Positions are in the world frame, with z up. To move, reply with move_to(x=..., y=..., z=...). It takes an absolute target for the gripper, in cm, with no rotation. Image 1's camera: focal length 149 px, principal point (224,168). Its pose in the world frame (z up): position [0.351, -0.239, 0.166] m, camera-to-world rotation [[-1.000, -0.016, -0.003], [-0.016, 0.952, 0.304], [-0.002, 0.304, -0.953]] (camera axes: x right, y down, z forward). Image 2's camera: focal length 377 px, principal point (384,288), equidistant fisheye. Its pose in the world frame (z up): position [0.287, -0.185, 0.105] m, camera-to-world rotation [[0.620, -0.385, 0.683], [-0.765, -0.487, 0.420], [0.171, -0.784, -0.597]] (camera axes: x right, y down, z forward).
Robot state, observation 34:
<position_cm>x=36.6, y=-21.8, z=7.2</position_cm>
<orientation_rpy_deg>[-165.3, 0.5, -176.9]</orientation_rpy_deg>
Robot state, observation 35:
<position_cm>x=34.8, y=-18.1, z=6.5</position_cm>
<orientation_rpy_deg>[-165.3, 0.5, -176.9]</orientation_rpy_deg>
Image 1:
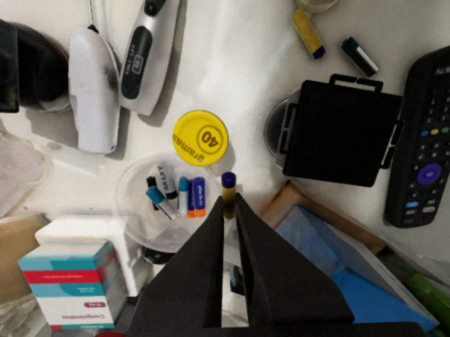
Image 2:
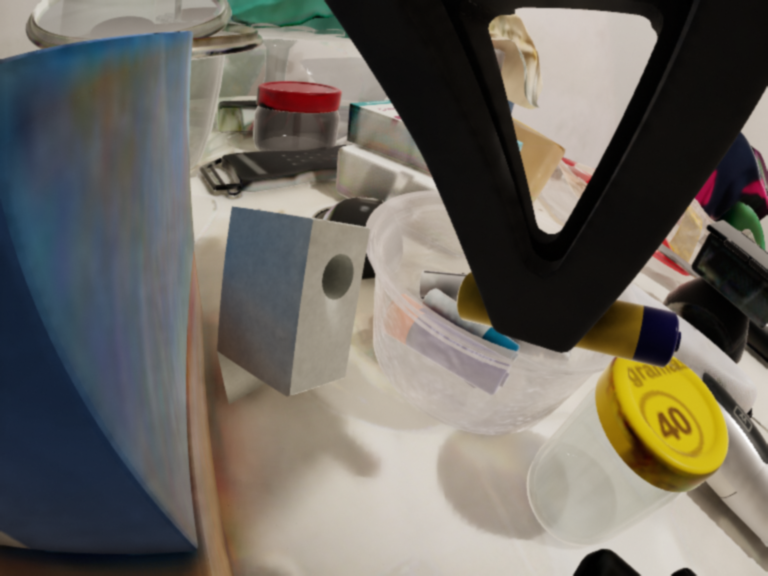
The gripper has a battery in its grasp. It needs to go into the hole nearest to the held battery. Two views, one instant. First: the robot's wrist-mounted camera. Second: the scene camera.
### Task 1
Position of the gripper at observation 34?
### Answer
x=36.6, y=-21.8, z=7.2
